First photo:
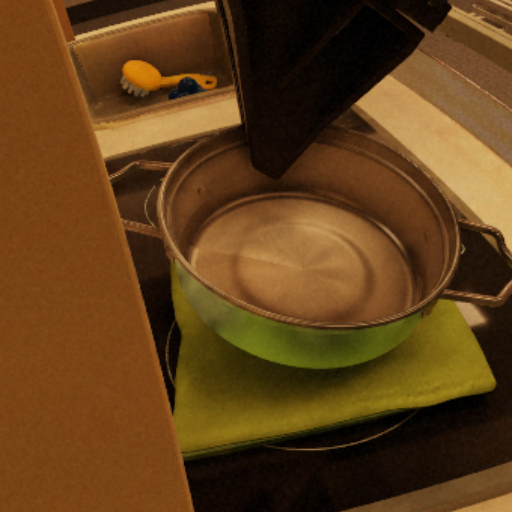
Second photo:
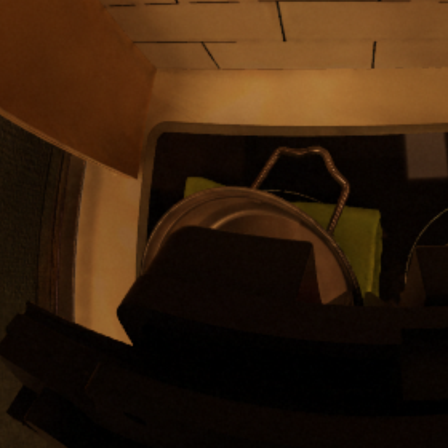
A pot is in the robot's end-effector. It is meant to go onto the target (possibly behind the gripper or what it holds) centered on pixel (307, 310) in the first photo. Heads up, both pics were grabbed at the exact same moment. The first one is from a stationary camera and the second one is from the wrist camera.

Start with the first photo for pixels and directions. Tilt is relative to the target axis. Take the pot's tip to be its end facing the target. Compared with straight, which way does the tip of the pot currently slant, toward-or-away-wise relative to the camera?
Away from the camera
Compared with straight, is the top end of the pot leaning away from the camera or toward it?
Toward
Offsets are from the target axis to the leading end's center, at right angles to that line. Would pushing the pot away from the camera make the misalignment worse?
Yes
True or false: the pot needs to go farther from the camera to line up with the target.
False
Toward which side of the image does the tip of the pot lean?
Left
